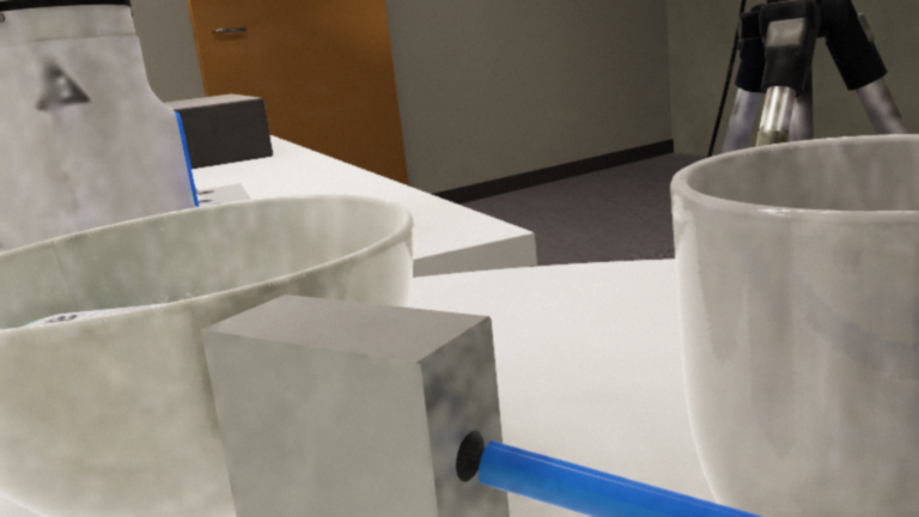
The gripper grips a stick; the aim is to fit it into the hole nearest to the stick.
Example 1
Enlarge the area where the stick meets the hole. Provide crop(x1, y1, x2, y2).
crop(380, 287, 610, 517)
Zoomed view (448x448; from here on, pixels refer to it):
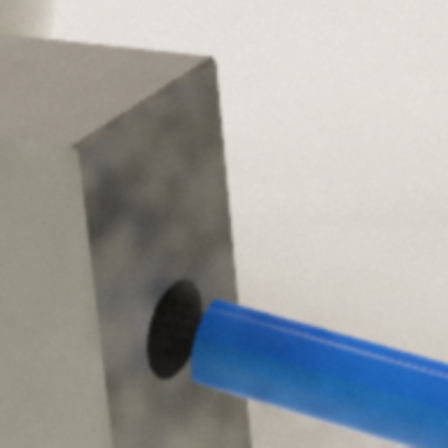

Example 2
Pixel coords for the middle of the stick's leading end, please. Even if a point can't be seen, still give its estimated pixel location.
(206, 340)

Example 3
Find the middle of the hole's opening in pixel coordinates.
(175, 328)

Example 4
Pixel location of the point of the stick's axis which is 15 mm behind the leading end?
(361, 387)

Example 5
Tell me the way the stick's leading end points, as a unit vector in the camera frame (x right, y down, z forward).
[-0.90, -0.17, 0.41]

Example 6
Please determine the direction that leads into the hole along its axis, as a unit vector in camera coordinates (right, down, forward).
[-0.84, -0.05, 0.54]

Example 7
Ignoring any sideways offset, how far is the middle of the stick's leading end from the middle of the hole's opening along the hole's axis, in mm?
2 mm

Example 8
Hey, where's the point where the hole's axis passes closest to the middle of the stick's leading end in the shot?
(197, 333)

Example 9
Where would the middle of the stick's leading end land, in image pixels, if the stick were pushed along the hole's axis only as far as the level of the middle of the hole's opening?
(183, 335)

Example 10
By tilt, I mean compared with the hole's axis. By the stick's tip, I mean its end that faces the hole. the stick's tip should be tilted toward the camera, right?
no

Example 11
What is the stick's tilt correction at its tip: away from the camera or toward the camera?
The tip needs 9° away from the camera.

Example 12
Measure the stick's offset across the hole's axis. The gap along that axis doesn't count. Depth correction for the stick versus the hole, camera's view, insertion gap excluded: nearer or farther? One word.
nearer

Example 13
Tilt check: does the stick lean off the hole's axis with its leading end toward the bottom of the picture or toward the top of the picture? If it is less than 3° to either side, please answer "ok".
up

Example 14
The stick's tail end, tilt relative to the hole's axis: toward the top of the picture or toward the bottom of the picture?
down

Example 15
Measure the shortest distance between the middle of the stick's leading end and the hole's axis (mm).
2

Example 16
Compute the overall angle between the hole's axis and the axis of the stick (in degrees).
10
